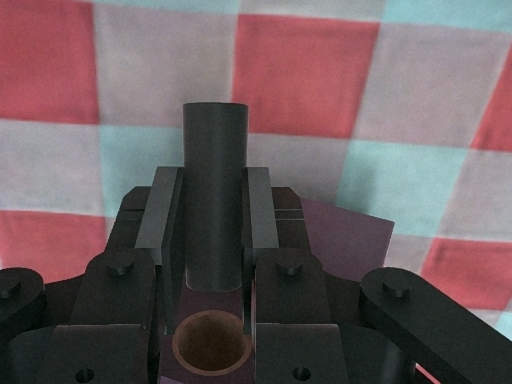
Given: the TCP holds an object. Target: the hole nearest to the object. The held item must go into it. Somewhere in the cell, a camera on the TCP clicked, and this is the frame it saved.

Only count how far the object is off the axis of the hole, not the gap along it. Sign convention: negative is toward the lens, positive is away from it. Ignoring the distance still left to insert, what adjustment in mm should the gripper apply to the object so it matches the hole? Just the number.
-6.1

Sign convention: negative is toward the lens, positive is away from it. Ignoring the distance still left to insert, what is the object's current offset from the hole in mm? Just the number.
6.1

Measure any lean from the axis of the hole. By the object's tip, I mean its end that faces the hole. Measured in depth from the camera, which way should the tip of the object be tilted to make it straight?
Away from the camera
